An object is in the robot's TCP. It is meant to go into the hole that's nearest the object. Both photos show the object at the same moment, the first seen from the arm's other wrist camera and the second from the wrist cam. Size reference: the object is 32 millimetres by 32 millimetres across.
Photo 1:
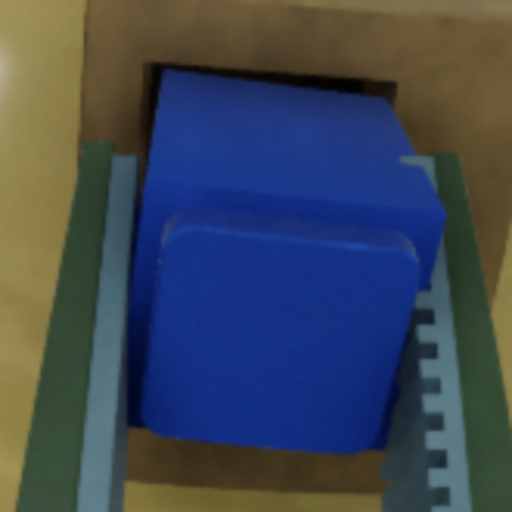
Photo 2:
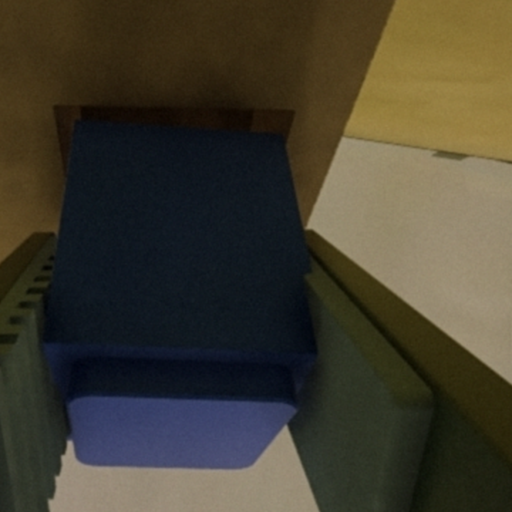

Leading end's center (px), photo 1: (259, 188)
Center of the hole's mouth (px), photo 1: (259, 190)
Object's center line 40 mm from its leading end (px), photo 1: (275, 335)
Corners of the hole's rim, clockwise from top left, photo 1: (143, 61), (397, 81), (363, 304), (128, 287)
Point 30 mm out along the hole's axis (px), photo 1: (269, 291)
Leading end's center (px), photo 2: (169, 202)
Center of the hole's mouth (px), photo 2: (169, 197)
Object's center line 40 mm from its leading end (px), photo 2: (173, 415)
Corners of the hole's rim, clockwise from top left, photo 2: (52, 104), (296, 109), (252, 262), (78, 260)
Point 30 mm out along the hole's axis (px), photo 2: (172, 344)
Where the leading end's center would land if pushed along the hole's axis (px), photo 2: (169, 199)
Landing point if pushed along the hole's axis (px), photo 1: (259, 186)
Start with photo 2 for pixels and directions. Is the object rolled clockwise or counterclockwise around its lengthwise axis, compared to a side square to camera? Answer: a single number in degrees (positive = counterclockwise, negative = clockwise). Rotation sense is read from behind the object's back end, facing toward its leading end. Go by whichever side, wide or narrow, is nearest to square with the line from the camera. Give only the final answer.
-7
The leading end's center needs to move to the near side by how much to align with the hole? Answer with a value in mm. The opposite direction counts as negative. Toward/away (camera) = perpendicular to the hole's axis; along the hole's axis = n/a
1
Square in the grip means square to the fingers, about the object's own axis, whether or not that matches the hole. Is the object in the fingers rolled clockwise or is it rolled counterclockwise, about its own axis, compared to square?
Clockwise
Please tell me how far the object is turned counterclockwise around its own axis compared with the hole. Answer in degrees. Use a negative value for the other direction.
-3
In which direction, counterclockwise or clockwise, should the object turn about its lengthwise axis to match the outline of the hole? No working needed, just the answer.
Counterclockwise
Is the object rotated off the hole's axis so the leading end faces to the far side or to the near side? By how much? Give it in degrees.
0°
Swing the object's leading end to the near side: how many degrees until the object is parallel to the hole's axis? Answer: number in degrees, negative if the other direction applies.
0
